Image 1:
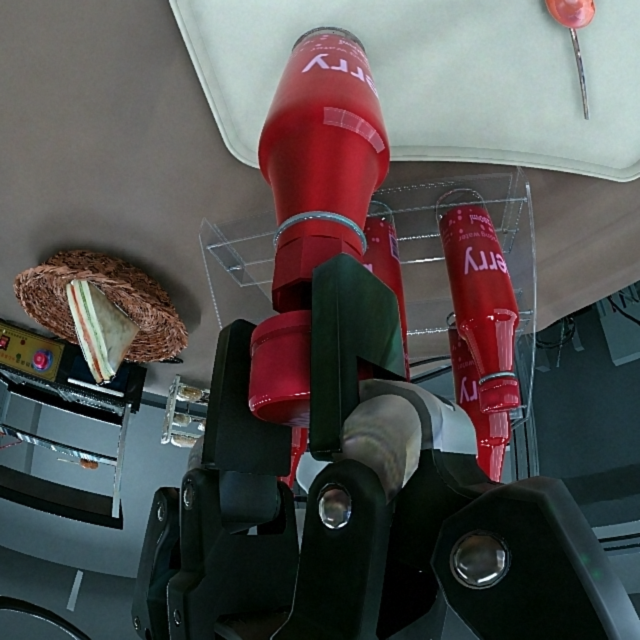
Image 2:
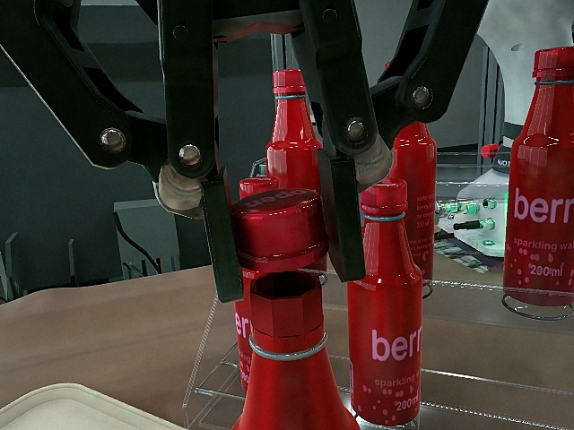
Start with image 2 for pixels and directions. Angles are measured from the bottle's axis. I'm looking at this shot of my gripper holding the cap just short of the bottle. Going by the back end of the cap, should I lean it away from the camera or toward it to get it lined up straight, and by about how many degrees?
Away from the camera, 2°
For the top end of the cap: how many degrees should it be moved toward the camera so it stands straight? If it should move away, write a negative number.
-2°
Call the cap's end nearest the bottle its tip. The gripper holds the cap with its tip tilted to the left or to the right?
The tip is tilted to the right.
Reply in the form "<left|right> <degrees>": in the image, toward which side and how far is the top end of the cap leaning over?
left 5
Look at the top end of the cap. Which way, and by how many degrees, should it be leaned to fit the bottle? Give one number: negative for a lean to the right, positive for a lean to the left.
-5°
